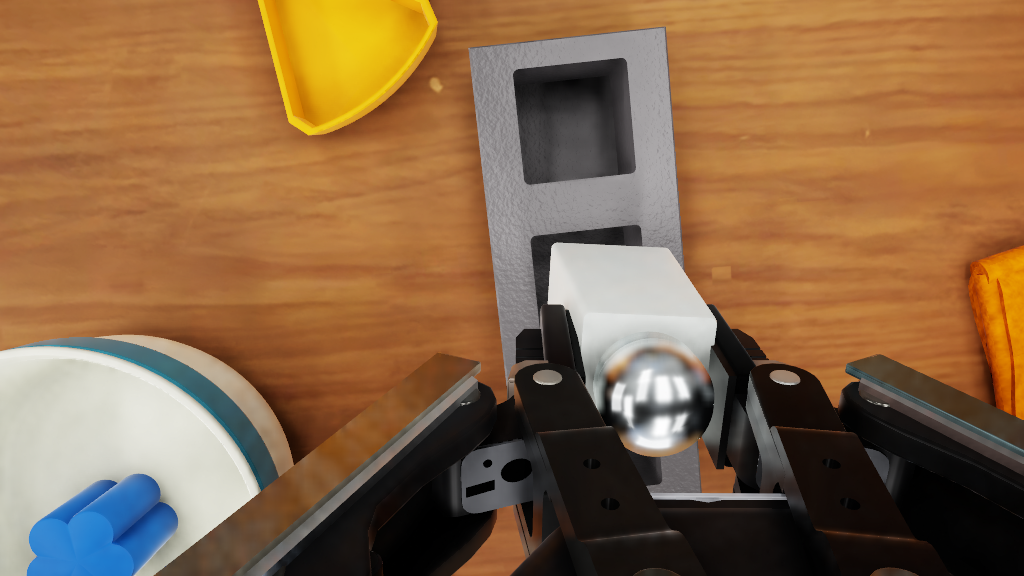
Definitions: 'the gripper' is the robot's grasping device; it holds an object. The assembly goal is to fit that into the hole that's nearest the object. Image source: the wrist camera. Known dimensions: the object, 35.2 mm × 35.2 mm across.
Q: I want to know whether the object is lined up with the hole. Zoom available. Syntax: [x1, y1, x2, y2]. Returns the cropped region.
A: [460, 160, 780, 480]
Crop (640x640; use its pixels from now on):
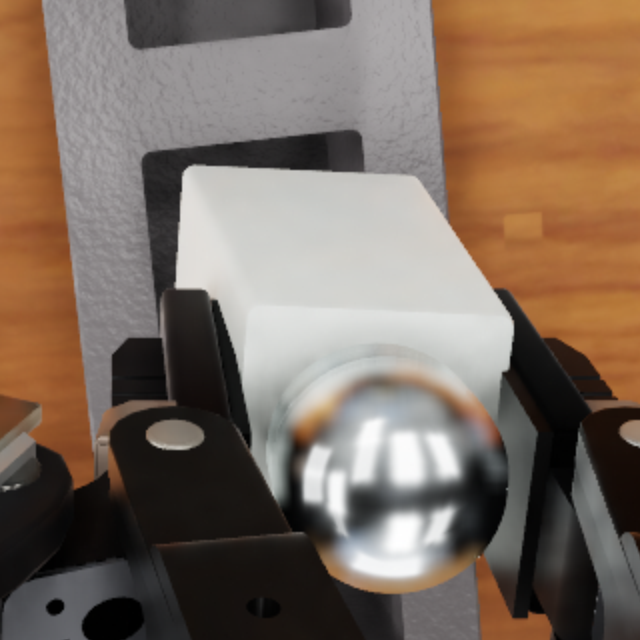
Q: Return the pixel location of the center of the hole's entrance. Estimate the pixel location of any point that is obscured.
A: [261, 250]
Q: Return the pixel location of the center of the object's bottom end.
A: [291, 283]
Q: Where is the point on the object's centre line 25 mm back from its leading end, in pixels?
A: [317, 334]
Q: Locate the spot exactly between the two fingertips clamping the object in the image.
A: [331, 367]
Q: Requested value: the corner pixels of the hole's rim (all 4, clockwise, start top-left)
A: [139, 152], [361, 128], [379, 346], [162, 370]
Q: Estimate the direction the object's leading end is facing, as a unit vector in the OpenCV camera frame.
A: [-0.01, -0.26, 0.97]
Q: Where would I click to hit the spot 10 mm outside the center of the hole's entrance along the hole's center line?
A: [269, 258]
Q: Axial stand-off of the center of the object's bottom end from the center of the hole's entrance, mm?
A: Unclear when looking along the axis: roughly 0 to 22 mm. A look from the side would settle it.
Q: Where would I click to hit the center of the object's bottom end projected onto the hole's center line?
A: [276, 265]
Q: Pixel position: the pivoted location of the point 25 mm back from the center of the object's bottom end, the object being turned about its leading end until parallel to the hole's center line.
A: [321, 310]
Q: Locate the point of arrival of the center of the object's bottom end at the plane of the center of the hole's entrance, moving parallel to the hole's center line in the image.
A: [275, 267]
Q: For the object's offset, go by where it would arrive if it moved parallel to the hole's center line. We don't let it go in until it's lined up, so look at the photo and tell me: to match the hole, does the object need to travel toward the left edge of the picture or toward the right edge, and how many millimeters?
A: Toward the left edge, 2.3 mm
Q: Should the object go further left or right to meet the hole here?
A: left
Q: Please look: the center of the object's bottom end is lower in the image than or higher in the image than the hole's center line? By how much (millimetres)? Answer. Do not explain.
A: lower, 2.8 mm
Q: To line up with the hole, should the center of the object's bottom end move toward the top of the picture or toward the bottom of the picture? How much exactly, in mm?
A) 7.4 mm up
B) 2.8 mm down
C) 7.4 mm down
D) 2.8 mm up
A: D
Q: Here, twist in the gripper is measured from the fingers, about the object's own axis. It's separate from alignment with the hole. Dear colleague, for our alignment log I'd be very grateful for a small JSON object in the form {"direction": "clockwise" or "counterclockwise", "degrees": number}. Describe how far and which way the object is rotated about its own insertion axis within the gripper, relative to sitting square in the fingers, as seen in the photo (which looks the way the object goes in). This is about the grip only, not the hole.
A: {"direction": "clockwise", "degrees": 3}
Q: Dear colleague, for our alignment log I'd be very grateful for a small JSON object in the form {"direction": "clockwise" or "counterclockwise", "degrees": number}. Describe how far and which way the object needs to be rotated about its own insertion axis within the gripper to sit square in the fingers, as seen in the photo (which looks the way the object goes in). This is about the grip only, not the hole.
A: {"direction": "counterclockwise", "degrees": 3}
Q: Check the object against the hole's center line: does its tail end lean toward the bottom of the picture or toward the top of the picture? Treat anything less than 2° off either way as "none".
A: down
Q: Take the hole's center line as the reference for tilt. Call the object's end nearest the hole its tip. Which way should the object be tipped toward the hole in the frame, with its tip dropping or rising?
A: dropping
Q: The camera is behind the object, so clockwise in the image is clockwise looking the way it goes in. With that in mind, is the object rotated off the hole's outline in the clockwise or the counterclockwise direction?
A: It's rotated off in the clockwise direction.
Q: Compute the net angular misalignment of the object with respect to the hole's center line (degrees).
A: 8°
